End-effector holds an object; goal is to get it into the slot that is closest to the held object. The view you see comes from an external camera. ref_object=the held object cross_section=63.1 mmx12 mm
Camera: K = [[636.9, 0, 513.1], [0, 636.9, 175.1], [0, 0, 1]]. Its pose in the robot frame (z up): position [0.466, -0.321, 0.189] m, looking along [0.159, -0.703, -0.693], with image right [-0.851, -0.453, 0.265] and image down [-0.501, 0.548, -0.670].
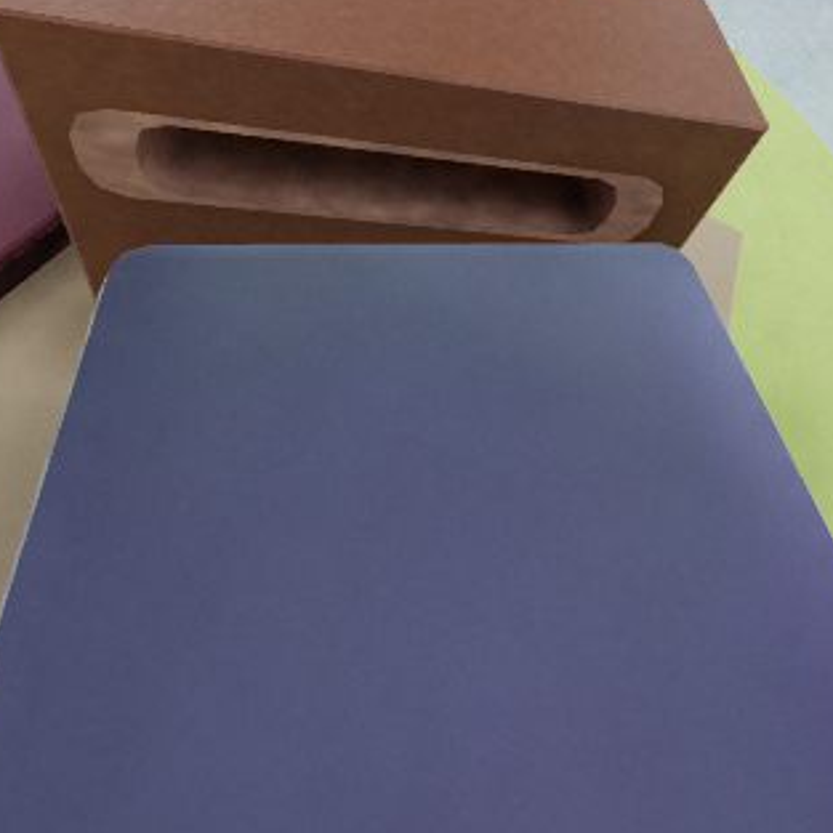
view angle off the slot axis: 48.1 deg
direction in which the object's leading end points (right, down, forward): [-0.20, -0.68, 0.70]
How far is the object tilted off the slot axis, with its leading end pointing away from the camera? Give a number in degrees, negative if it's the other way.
+4.0
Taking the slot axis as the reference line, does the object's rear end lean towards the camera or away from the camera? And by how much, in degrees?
towards, 4.0 deg
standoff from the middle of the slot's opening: 16.7 mm
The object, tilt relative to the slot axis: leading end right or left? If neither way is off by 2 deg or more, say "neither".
left
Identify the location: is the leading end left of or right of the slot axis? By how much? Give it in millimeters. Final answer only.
right, 4.9 mm
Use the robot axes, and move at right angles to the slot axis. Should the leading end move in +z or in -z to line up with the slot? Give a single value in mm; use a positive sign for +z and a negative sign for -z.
-6.4
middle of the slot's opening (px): (394, 187)
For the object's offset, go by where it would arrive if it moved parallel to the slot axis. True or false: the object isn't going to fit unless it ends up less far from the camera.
False
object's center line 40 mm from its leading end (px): (492, 706)
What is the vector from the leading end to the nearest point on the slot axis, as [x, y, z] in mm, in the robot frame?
[3.5, 2.2, -6.4]
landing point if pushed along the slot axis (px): (432, 159)
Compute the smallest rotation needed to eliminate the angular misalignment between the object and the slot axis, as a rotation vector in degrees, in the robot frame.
[-4, -3, -6]
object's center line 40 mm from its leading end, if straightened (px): (421, 722)
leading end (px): (430, 263)
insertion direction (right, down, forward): [-0.07, -0.73, 0.68]
